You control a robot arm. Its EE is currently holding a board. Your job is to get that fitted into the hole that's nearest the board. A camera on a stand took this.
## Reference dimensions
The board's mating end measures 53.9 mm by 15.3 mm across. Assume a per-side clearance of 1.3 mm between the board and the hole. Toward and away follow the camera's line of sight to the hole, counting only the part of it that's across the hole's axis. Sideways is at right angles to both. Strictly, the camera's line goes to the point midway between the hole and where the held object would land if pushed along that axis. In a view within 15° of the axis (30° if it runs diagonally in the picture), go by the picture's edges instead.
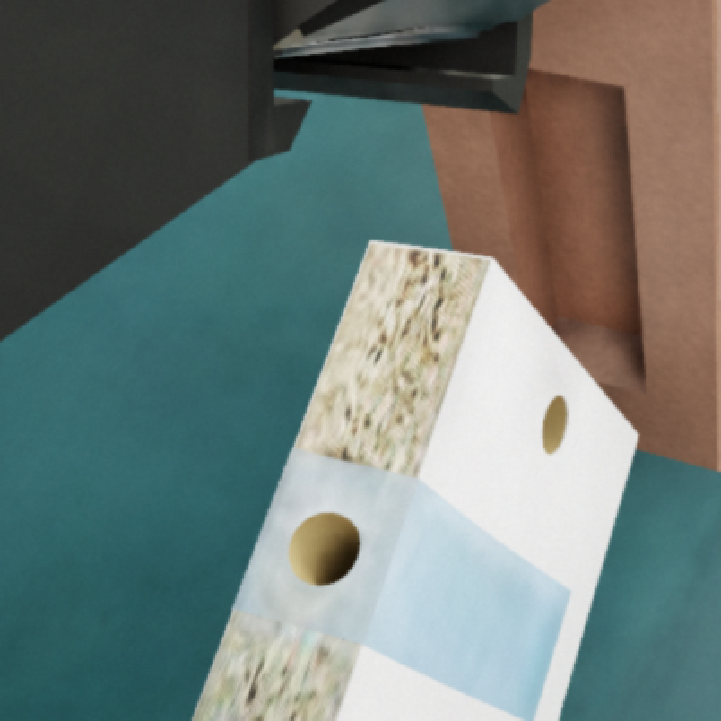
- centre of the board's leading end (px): (520, 348)
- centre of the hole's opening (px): (572, 243)
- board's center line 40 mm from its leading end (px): (418, 665)
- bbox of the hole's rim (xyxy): [480, 58, 646, 394]
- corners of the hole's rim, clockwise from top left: (480, 58), (624, 86), (646, 394), (532, 364)
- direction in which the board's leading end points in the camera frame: [0.27, -0.90, 0.33]
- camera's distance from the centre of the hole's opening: 18.5 cm
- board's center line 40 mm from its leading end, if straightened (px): (372, 621)
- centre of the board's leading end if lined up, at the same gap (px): (518, 342)
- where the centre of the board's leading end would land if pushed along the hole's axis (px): (574, 248)
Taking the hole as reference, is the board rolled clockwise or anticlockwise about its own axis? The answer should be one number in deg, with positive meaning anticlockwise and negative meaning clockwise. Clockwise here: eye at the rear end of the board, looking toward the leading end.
8
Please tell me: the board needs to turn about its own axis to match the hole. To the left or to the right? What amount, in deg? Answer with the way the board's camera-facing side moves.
right, 8°
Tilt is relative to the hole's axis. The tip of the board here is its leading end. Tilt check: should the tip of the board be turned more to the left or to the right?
right
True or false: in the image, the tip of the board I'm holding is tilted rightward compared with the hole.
False
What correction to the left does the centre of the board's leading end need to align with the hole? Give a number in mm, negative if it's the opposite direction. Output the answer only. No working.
0.5
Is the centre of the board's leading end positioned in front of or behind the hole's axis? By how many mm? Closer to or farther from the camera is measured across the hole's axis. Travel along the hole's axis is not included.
behind, 0.8 mm
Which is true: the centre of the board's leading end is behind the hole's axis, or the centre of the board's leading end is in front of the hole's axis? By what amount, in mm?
behind, 0.8 mm
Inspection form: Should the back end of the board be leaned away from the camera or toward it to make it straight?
The back end should be leaned 16° toward the camera.
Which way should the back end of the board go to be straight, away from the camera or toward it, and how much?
Toward the camera, 16 degrees.
